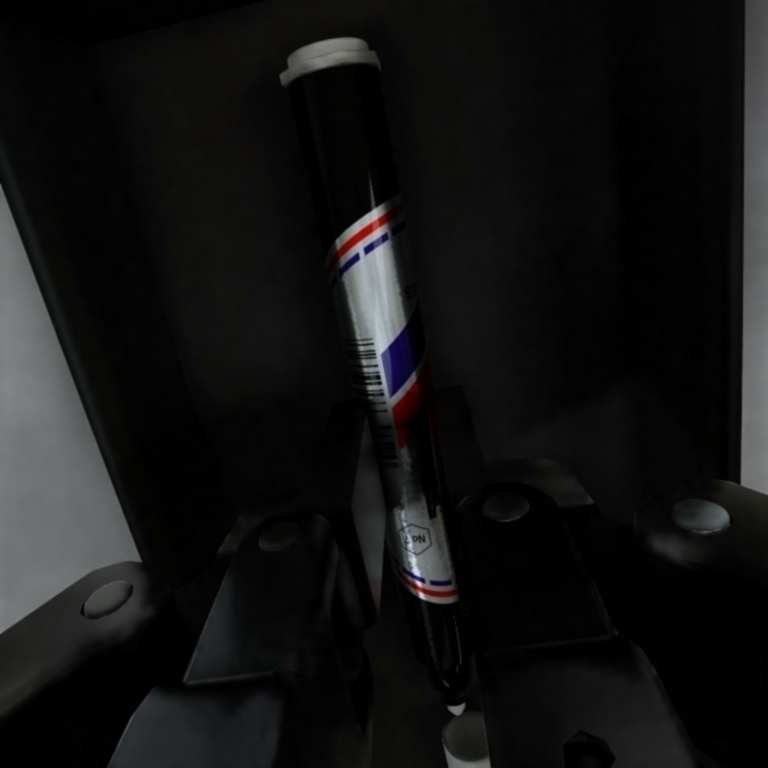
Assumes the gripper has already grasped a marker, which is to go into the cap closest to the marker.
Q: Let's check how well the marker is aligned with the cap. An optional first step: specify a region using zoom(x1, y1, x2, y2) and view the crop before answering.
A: zoom(330, 538, 560, 768)
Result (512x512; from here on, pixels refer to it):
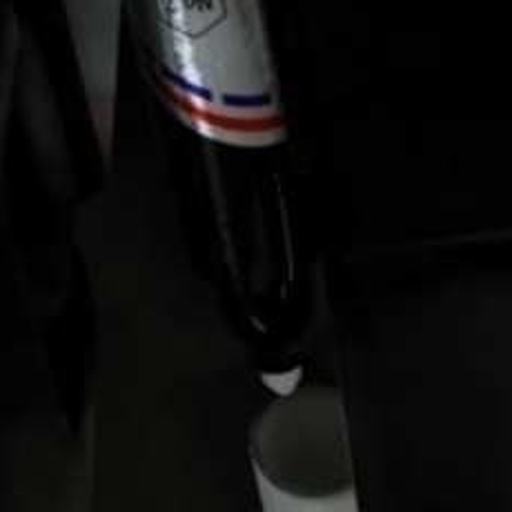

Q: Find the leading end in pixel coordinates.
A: [284, 389]

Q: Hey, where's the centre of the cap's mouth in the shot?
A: [312, 434]

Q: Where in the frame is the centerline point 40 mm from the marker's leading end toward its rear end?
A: [222, 75]

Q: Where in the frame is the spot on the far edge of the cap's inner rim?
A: [302, 386]

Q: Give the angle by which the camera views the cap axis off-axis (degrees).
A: 39°

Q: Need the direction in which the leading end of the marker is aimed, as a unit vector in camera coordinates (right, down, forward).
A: [0.19, 0.93, 0.31]

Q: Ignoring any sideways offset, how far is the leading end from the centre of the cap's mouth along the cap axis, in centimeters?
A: 0.71 cm

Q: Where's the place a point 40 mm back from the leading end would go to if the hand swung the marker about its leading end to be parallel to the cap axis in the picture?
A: [222, 74]

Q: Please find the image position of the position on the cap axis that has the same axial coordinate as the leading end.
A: [302, 384]

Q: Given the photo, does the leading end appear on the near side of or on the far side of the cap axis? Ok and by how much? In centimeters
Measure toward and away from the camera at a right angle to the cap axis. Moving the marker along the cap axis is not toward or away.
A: Near side, 0.02 cm

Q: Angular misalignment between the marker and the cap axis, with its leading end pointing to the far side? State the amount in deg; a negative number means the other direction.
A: 0

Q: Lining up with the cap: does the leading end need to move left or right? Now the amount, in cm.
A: Right, 0.19 cm
